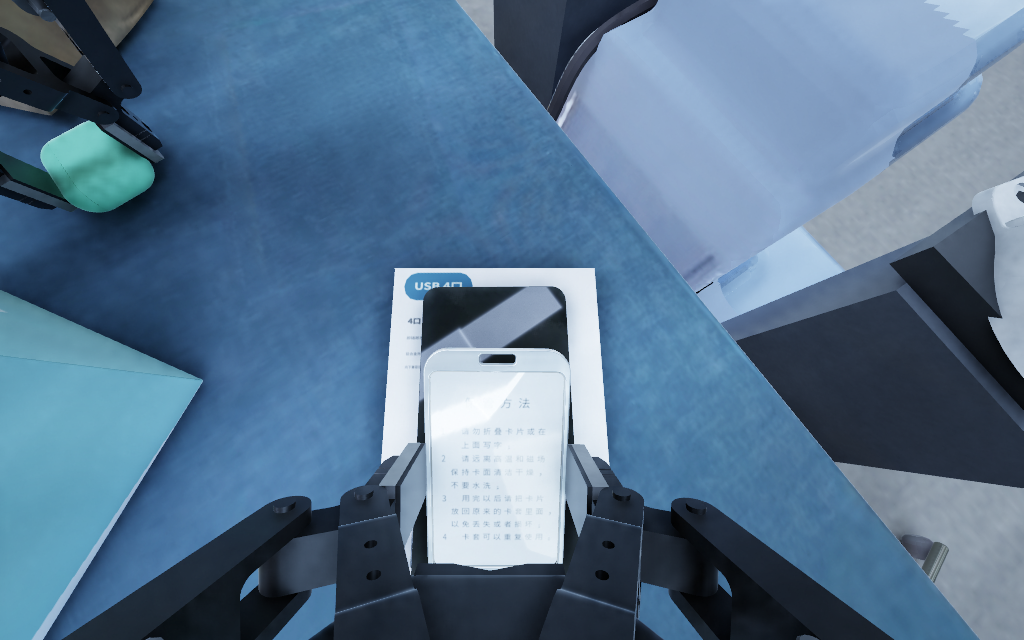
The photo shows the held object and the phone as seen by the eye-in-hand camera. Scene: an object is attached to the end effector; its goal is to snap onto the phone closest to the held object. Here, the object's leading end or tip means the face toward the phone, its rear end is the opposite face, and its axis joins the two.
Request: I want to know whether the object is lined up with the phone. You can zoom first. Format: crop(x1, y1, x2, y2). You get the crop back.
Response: crop(140, 10, 770, 640)
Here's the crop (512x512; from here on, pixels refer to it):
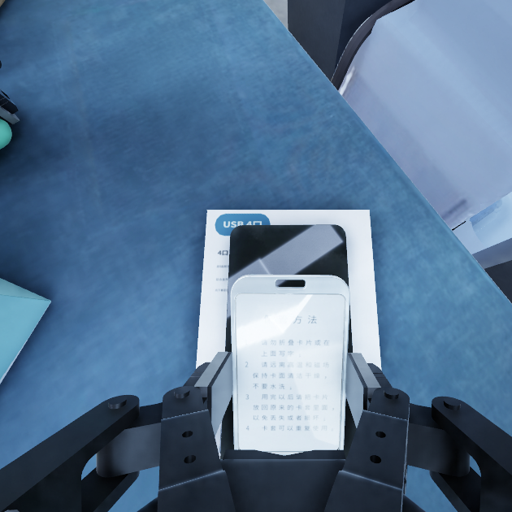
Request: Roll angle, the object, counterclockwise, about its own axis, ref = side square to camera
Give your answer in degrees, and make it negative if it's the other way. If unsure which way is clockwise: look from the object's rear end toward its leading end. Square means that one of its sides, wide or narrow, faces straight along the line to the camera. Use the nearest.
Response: 2
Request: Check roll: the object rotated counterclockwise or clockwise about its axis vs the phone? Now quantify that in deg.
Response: clockwise, 1°
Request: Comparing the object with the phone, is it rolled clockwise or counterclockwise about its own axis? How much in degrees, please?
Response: clockwise, 1°
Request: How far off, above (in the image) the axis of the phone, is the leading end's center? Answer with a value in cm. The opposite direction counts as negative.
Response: -0.06
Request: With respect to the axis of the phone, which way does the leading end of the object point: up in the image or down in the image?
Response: up
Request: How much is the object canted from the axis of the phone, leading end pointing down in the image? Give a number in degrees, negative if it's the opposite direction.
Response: -24
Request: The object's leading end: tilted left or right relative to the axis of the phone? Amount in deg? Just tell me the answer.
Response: right, 1°
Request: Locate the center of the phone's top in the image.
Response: (289, 362)
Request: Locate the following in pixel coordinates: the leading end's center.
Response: (289, 367)
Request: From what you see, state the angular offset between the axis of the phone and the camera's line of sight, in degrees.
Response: 6°
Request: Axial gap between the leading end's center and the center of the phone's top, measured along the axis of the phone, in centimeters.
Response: Can't tell exactly from nearly end-on: roughly 0.60 to 2.50 cm. A side view would settle it.
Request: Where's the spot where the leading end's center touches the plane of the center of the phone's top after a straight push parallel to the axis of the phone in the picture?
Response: (290, 363)
